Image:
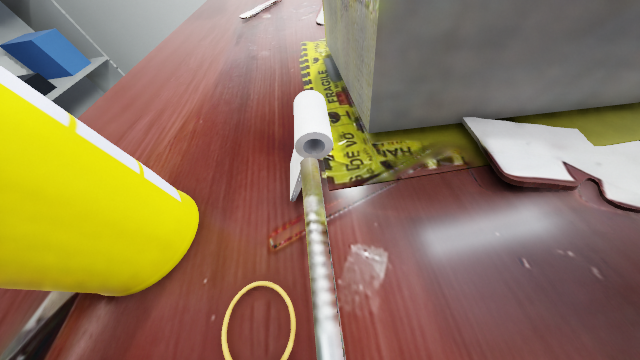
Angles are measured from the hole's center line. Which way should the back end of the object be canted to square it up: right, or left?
It should be canted left.
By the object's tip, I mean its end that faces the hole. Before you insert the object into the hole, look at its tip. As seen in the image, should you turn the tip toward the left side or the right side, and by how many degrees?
The right side, 1.9 degrees
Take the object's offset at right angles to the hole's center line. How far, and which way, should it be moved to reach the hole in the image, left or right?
3 mm right
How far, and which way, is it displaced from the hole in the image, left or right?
3 mm left
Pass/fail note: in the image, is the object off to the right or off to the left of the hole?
Off to the left
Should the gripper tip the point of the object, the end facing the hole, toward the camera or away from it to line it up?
Away from it
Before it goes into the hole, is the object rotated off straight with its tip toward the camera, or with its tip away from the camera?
It's rotated with its tip toward the camera.
